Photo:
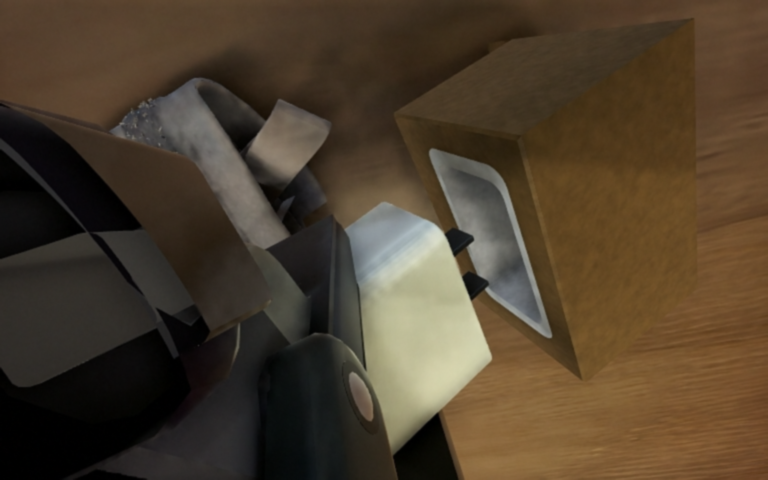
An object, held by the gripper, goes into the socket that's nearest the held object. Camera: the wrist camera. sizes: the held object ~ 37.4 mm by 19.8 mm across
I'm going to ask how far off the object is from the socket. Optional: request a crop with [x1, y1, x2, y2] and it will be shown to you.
[210, 10, 580, 380]
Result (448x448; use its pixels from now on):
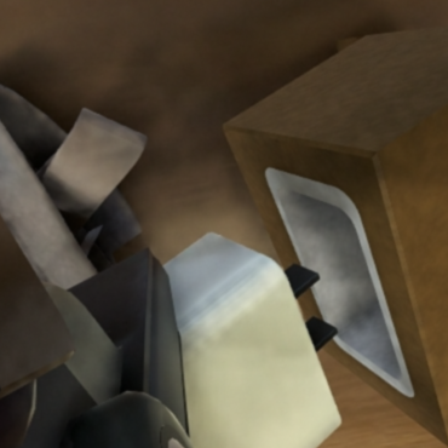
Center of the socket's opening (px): [340, 286]
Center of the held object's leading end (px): [317, 298]
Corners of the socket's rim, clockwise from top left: [272, 183], [349, 210], [406, 386], [333, 335]
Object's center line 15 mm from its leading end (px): [252, 352]
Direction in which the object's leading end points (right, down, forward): [0.76, -0.58, 0.28]
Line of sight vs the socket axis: 69 degrees
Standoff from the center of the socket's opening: 5.5 mm
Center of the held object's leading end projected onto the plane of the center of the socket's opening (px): [341, 280]
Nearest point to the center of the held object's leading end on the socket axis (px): [316, 303]
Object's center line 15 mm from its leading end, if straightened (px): [247, 348]
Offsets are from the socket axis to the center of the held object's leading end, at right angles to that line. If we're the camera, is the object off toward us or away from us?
toward us
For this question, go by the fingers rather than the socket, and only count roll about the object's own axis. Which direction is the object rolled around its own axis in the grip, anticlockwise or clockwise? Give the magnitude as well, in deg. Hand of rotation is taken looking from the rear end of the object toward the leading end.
8 degrees clockwise
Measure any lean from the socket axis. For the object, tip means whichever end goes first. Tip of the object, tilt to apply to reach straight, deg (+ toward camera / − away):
6°
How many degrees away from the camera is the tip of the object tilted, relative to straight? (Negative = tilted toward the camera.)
6°
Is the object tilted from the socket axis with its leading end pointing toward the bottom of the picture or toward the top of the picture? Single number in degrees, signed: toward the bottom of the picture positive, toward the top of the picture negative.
-4
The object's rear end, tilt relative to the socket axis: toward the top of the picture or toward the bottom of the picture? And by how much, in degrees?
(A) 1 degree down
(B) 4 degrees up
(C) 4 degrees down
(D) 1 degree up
C
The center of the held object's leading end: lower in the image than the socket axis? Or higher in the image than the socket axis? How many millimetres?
0.7 mm higher
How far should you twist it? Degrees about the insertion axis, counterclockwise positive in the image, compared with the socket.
+2
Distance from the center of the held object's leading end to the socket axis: 2.4 mm
